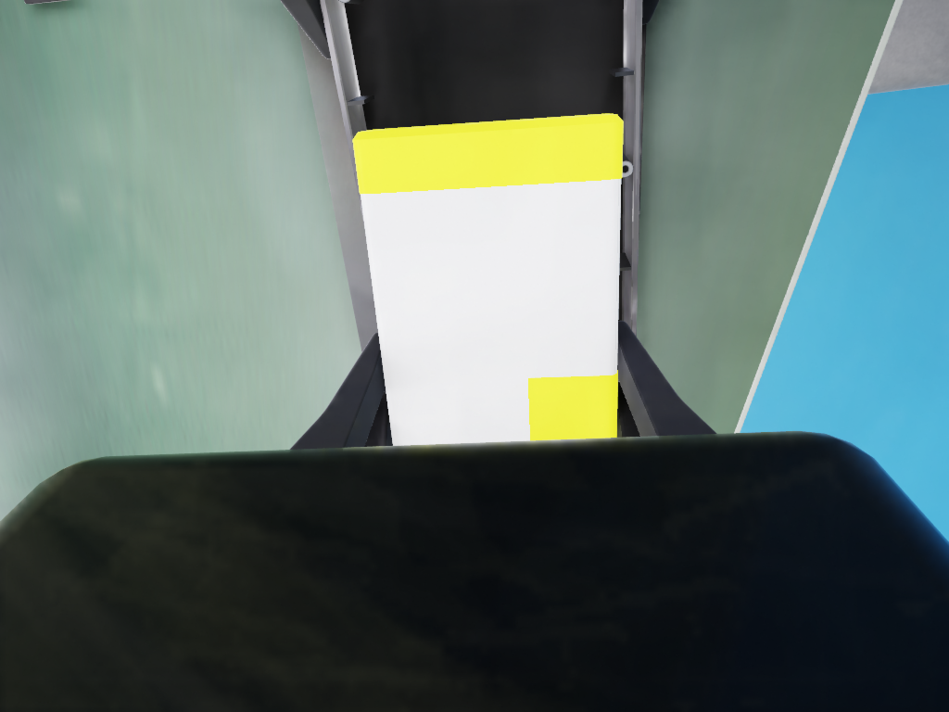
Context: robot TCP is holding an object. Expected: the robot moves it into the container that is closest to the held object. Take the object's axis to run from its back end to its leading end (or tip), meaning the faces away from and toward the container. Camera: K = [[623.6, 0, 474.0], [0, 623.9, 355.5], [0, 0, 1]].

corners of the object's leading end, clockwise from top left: (370,129), (611,113), (605,503), (415,506)
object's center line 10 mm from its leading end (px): (499,349)

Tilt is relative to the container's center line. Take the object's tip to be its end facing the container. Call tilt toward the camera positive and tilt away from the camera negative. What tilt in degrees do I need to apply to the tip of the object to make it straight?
+6°

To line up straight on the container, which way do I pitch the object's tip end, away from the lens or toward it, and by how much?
Toward the lens, 6°
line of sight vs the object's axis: 20°

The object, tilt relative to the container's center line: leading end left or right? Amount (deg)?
0°
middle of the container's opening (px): (503,273)
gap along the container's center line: 29 mm
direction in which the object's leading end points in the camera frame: [0.07, -0.37, 0.93]

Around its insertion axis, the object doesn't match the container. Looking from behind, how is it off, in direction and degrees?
Clockwise by 2°
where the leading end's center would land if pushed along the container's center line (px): (503,293)

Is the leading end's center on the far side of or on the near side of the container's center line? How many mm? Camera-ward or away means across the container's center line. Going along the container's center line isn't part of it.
6 mm to the far side

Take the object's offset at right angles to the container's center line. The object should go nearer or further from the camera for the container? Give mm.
Nearer, 6 mm.
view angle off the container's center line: 21°
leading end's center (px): (500,335)
